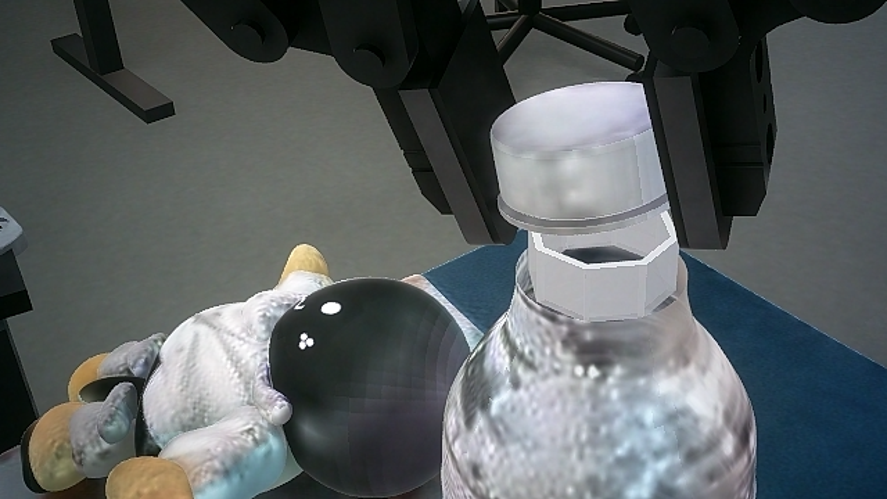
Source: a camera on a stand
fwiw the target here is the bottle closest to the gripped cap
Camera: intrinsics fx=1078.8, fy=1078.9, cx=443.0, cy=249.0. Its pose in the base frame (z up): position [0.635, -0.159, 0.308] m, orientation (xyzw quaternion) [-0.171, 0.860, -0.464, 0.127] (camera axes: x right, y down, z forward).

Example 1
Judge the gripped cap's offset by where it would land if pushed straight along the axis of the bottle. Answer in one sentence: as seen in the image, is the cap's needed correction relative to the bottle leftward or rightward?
Its needed correction is rightward.

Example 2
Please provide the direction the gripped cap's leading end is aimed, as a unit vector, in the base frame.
[-0.17, 0.04, -0.99]

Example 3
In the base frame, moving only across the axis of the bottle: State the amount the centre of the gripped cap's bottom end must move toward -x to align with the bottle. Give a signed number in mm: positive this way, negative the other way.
1.2

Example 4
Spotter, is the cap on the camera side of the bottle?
Yes

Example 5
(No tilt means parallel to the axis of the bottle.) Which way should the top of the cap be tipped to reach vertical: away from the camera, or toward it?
toward

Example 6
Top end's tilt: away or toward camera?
away

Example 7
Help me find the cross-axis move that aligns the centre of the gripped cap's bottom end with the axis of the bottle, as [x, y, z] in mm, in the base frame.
[-1.2, -1.8, 0.0]

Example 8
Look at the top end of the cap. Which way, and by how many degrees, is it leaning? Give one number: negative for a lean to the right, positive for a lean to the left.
+8°

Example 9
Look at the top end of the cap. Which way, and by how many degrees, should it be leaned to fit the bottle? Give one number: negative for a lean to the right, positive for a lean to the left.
-8°

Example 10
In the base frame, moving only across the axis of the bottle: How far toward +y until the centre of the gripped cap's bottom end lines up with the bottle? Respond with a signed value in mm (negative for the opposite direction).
-1.8

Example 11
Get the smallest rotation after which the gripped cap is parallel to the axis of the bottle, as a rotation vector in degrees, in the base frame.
[-2, -10, 0]
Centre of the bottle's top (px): x=602, y=227
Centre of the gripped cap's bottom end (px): x=592, y=191
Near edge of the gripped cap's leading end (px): x=589, y=235
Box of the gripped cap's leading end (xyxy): [498, 153, 689, 236]
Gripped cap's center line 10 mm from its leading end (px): x=584, y=135
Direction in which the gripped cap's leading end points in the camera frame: [0.19, 0.88, 0.44]
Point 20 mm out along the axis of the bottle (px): x=604, y=120
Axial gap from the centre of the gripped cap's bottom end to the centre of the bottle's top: 7.7 mm
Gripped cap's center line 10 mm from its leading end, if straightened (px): x=593, y=137
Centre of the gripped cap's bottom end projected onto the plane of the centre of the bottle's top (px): x=591, y=231
